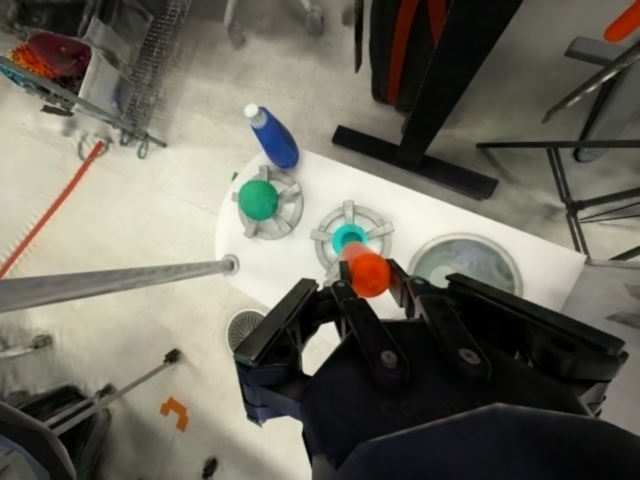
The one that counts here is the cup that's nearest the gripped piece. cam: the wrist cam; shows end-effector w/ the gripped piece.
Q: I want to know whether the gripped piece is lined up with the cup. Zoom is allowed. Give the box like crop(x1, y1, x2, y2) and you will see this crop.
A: crop(280, 200, 410, 330)
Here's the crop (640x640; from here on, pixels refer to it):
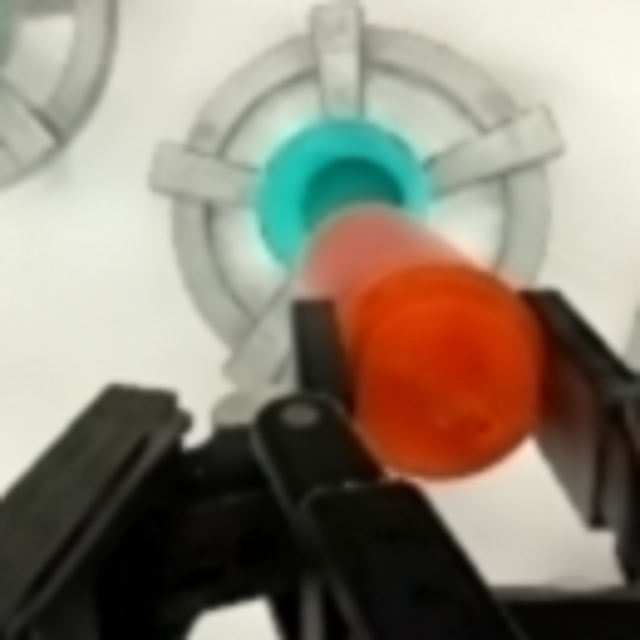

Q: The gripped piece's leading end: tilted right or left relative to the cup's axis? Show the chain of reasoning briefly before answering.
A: Leading end at [369, 273]
50 mm back along its center line: [395, 336]
If it were straight, that would be at [362, 283]
The difference has a component of 32.9 px right
At about 5.3 px/mm, that's 32.9 / 5.3 = 6.2 mm
Its back end leans asin(6.2 / 50) = 7° that way, so its leading end points left
Answer: left

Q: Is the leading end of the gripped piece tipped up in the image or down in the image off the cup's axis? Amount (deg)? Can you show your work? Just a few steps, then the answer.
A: Leading end at [369, 273]
50 mm back along its center line: [395, 336]
If it were straight, that would be at [362, 283]
The difference has a component of 52.6 px down in the image
At about 5.22 px/mm, that's 52.6 / 5.22 = 10.1 mm
Its back end leans asin(10.1 / 50) = 12° that way, so its leading end points up in the image
Answer: up, 12°

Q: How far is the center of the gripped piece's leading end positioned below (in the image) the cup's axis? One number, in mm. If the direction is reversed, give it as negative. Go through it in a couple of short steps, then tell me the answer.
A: Leading end at [369, 273], cup at [342, 204]
Gap along the axis ≈ 33.2 mm
Pushed straight in, it lands at [373, 268]
Its miss has a component of 63.8 px down in the image
Scale that way ≈ 3.61 px/mm
Offset = 63.8 / 3.61 = 17.7 mm
Answer: 17.7
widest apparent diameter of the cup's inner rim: 167 px
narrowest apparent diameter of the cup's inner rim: 163 px
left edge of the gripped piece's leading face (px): [297, 274]
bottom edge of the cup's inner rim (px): [342, 287]
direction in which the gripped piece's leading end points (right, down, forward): [0.07, -0.17, 0.98]
